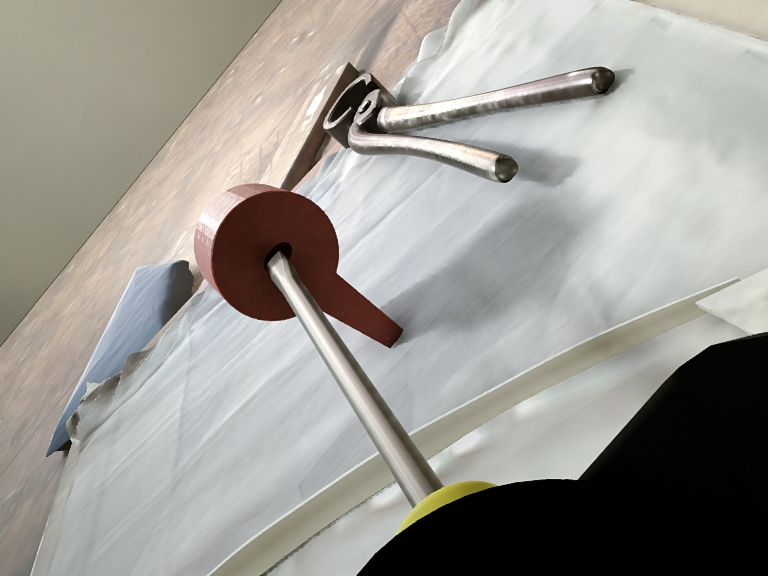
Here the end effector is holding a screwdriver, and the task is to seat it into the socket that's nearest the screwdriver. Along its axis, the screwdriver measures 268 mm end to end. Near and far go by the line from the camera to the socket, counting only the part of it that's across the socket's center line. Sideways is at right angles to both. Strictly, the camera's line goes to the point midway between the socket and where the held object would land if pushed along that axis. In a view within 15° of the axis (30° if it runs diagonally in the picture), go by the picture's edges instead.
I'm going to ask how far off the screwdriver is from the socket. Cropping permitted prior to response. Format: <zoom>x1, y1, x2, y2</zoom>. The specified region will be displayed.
<zoom>220, 210, 320, 310</zoom>
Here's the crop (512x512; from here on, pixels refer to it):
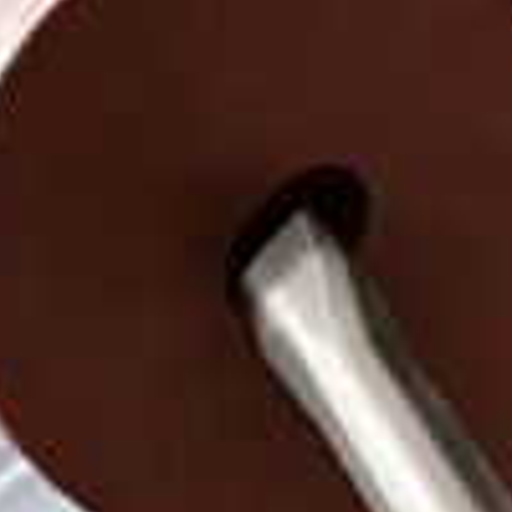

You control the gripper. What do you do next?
Swing the screwdriver's tail end 10° toward the top of the picture, pivoting on its leading end. Move the screwdriver 2.0 mm further from the camera. Then push it straight in.
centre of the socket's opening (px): [297, 243]
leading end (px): [273, 248]
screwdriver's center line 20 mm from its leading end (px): [335, 343]
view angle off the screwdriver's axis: 22°
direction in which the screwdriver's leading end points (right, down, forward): [-0.35, -0.36, 0.86]
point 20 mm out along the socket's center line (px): [383, 294]
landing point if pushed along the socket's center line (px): [267, 244]
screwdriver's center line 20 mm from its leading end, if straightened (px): [358, 300]
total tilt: 10°
